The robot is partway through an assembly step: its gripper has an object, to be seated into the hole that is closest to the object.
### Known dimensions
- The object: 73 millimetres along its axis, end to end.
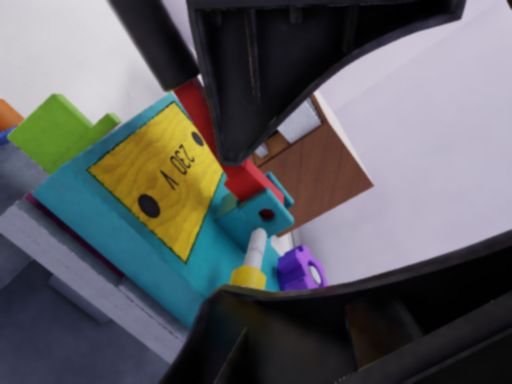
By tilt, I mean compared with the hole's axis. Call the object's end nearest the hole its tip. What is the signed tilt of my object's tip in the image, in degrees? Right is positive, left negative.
3°

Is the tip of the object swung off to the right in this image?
Yes.

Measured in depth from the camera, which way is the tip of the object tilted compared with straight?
Toward the camera

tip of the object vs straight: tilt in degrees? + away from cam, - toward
-2°

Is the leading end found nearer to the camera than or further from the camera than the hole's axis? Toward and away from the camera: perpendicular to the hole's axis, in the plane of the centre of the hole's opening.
nearer

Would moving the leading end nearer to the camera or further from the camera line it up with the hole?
further
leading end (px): [260, 231]
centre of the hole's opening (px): [266, 216]
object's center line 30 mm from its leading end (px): [250, 271]
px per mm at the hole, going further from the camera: 1.4
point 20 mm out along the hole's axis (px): [263, 237]
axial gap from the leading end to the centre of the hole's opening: 20 mm
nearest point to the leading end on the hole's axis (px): [263, 237]
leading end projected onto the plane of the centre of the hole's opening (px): [263, 211]
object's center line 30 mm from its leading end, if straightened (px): [254, 270]
